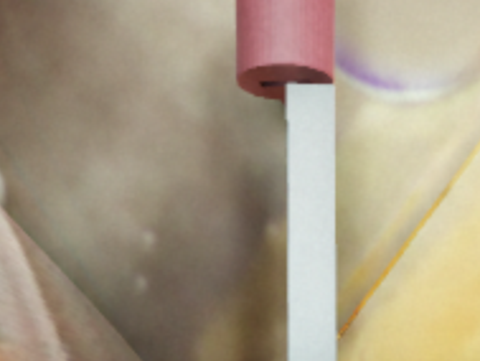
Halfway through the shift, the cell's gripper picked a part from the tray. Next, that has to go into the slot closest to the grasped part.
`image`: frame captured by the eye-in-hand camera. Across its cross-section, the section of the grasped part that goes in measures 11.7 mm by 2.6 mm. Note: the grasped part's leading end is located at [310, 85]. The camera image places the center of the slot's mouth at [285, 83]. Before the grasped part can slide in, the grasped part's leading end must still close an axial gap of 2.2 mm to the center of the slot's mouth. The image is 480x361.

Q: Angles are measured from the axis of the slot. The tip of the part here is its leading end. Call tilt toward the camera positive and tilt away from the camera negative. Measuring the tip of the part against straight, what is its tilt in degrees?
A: -10°
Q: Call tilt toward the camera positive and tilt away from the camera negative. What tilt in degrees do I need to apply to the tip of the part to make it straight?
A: +10°
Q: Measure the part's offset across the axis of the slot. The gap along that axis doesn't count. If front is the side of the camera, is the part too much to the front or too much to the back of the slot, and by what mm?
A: Too much to the front, 5.0 mm.
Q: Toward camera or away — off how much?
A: 5.0 mm toward the camera.
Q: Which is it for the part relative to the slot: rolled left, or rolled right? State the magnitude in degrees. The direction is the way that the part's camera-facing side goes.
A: Right, 13°
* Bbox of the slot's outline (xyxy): [258, 79, 311, 87]
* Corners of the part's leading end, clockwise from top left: [286, 82], [334, 83], [333, 89], [286, 88]
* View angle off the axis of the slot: 71°
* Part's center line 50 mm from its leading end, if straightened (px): [308, 294]
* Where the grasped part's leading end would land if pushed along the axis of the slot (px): [310, 76]
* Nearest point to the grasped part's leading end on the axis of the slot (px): [285, 92]
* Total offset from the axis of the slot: 8.0 mm
